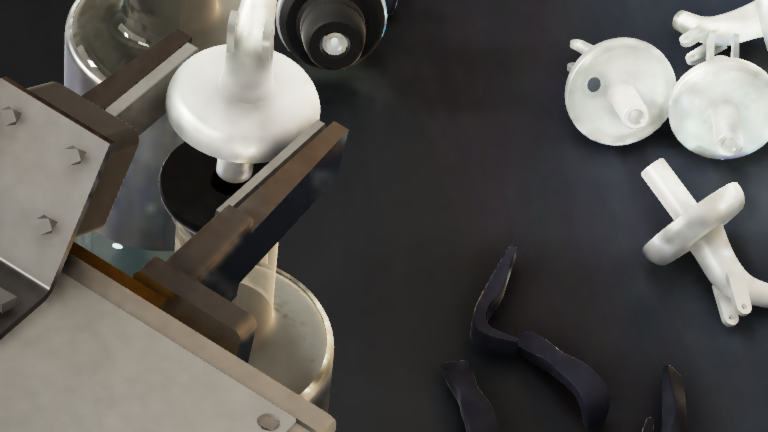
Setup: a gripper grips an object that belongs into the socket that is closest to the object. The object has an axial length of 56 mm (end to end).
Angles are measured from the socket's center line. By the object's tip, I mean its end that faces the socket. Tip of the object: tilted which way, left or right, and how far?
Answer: 3° to the left
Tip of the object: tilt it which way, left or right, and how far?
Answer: 3° to the right
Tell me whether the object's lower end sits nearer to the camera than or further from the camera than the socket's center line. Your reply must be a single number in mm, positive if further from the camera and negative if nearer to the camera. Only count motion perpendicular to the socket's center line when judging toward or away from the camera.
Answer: -0.2
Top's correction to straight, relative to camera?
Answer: 3° toward the camera.
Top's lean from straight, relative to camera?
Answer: 3° away from the camera.
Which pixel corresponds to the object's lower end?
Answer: (233, 171)
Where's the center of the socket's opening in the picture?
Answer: (230, 180)
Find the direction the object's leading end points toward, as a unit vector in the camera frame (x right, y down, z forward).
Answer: [-0.13, 0.71, 0.69]
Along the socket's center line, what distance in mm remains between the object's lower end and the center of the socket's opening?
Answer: 3.3 mm
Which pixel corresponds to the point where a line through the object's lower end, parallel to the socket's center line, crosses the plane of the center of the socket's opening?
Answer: (233, 181)
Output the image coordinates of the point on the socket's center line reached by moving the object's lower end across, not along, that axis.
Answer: (231, 171)
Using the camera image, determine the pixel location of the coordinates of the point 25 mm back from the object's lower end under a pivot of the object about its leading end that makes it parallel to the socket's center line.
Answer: (239, 95)
